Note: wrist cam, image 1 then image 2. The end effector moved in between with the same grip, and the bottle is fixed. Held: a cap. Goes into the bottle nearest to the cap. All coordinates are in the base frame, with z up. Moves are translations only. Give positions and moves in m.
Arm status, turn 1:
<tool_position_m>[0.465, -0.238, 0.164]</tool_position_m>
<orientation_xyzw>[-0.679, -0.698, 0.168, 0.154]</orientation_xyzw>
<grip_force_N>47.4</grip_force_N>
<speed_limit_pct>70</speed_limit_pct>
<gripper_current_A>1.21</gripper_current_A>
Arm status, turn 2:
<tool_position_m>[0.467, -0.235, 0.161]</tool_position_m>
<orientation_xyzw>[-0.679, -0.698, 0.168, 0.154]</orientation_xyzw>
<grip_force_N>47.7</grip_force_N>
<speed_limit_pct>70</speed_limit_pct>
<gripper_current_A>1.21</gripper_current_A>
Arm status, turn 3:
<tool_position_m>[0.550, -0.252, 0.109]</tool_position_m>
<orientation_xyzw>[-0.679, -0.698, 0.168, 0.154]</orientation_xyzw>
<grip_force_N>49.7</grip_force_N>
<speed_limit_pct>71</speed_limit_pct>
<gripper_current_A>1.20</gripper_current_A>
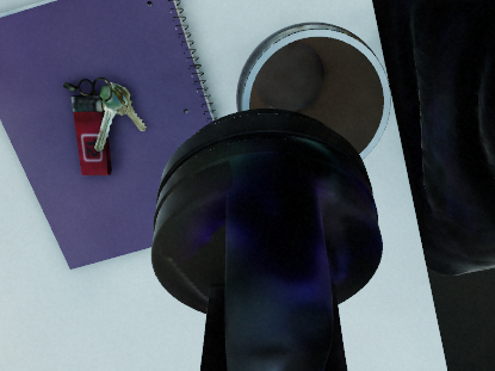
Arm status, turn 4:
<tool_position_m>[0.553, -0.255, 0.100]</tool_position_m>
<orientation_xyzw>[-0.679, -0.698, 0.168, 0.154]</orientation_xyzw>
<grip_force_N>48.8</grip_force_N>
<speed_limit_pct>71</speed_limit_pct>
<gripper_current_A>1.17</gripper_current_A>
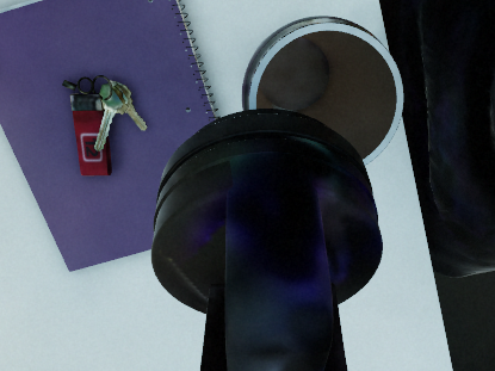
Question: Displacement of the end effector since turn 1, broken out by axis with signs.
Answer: [0.088, -0.017, -0.064]
